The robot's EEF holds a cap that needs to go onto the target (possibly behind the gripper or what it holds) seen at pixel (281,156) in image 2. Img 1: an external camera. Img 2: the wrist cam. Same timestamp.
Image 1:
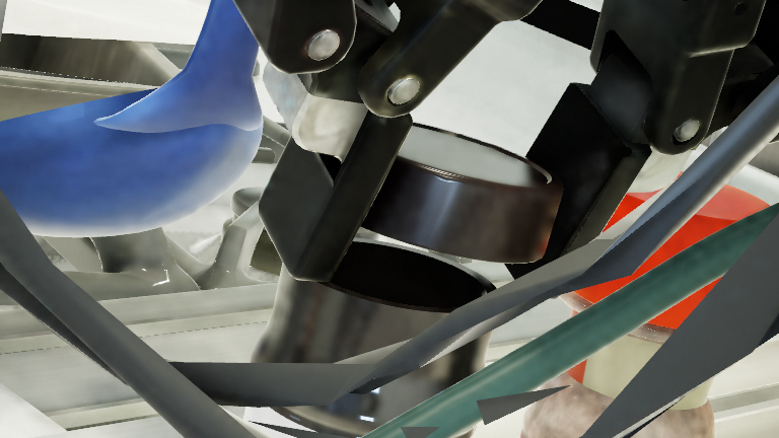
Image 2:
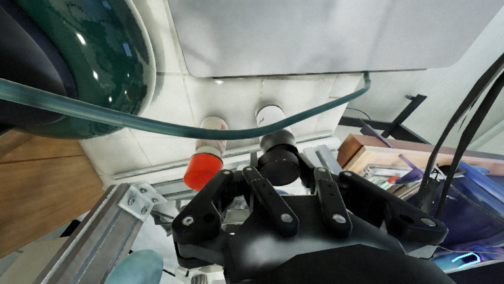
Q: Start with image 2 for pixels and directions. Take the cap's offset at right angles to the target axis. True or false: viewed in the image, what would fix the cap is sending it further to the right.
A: True
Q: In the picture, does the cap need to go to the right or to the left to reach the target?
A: It needs to go to the right.
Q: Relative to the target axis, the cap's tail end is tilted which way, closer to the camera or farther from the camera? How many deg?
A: Closer, 1°
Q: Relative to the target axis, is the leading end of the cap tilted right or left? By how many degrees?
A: Right, 4°
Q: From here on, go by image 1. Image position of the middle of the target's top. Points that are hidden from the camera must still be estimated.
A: (392, 272)
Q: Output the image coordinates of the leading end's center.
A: (425, 221)
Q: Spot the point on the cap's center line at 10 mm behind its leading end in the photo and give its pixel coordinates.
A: (440, 169)
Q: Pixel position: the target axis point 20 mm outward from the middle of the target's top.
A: (414, 167)
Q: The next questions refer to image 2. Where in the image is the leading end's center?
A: (277, 164)
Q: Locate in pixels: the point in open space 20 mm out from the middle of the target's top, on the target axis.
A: (285, 170)
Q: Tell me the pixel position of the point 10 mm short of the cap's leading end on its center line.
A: (278, 171)
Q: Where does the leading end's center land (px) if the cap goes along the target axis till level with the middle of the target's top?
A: (275, 158)
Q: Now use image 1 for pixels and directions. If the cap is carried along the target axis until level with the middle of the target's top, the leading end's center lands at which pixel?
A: (415, 269)
